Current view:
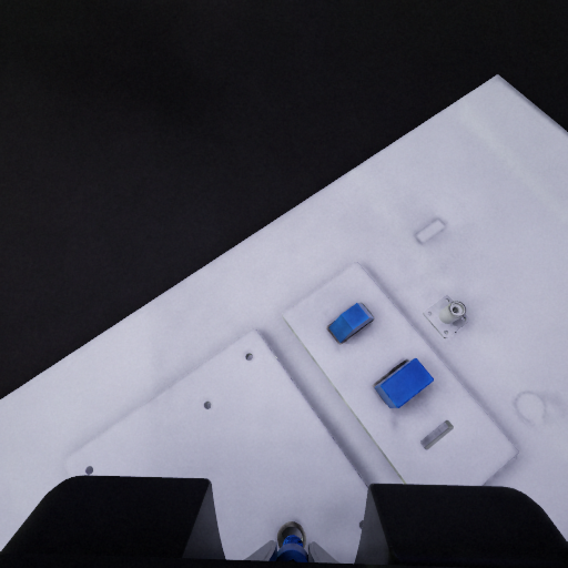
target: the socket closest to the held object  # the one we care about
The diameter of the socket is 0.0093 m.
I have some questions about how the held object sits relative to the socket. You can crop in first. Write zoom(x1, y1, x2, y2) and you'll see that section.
zoom(230, 448, 350, 568)
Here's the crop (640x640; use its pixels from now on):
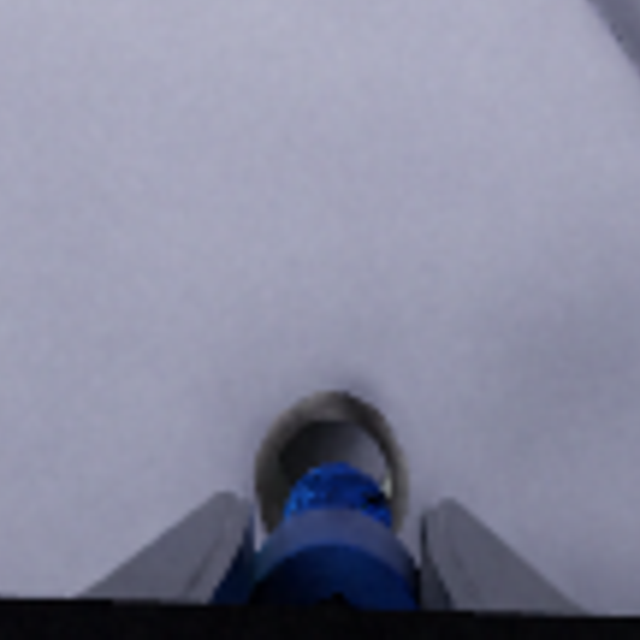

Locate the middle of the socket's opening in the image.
[331, 483]

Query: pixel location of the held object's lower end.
[337, 524]

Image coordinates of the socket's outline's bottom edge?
[331, 551]

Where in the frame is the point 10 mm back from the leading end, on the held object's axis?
[335, 567]

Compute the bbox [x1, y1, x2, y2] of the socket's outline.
[274, 417, 388, 550]

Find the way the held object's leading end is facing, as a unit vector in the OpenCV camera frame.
[0.04, 0.33, 0.94]

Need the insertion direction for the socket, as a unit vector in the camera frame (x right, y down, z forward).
[0.05, 0.32, 0.95]

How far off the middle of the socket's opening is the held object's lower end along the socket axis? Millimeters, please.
Unclear when looking along the axis: roughly 0 to 20 mm. A look from the side would help.

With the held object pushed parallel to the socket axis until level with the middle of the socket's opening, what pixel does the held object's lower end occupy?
[342, 461]

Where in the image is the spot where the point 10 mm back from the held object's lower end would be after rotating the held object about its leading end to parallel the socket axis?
[334, 570]

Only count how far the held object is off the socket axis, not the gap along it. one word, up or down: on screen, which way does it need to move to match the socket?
down

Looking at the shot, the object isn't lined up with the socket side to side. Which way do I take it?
Left

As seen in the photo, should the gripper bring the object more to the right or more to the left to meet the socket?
It should bring it more to the left.
